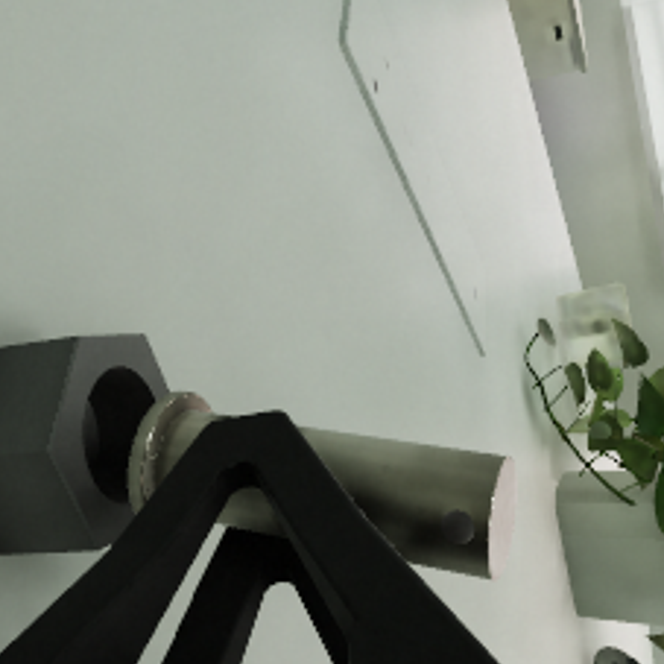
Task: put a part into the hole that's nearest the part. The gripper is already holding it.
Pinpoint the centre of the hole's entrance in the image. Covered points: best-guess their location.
(125, 434)

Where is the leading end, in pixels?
(168, 459)

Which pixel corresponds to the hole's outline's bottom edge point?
(128, 504)

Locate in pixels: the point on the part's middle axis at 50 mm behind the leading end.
(421, 503)

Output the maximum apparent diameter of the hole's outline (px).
138 px

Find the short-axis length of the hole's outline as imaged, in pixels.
79 px

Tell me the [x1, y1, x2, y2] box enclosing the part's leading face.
[126, 390, 205, 529]

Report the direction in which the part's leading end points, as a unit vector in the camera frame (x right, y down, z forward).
[-0.91, -0.07, 0.41]

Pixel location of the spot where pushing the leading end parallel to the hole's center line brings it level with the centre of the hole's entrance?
(122, 463)

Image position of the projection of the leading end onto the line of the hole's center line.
(170, 430)

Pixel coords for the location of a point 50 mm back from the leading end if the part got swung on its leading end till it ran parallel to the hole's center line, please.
(424, 438)

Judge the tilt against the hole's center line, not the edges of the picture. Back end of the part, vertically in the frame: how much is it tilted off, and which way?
12°, down

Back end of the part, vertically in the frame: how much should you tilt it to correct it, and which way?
12°, up

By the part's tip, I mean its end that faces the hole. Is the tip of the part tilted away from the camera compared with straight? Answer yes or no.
yes

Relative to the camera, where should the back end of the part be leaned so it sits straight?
Away from the camera

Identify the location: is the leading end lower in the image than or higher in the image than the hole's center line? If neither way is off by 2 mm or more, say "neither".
Lower

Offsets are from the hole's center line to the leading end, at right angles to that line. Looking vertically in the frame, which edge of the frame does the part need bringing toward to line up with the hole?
The top edge
